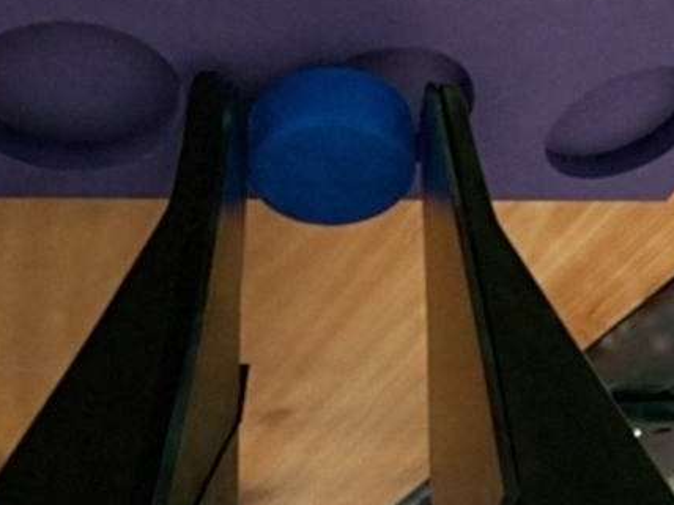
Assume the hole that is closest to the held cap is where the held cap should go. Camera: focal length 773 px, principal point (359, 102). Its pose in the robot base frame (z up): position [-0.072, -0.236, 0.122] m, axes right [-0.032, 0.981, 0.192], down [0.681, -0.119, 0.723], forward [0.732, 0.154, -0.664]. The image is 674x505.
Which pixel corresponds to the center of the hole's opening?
(383, 116)

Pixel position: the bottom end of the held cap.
(331, 128)

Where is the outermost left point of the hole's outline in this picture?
(292, 140)

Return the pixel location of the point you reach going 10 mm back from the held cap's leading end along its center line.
(331, 169)

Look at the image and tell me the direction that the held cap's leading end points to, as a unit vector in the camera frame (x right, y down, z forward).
[-0.03, -0.69, 0.73]

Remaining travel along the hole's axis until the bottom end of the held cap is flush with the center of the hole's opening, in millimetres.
3.4 mm

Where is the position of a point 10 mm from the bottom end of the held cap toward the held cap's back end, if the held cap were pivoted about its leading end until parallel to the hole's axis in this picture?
(340, 171)

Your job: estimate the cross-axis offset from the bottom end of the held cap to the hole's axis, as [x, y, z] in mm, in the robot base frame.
[2.3, 10.8, 0.0]

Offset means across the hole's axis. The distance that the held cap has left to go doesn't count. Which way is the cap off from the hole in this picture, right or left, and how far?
Left, 10.2 mm

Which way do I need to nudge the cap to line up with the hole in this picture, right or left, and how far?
Right, 10.2 mm

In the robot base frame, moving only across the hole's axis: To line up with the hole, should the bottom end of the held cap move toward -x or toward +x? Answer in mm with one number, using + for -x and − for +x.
-2.3

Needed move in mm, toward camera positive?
-4.3 mm

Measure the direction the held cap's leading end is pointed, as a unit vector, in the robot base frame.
[0.06, 0.17, -0.98]

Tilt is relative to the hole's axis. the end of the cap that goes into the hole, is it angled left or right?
right

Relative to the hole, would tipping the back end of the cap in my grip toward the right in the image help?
Yes
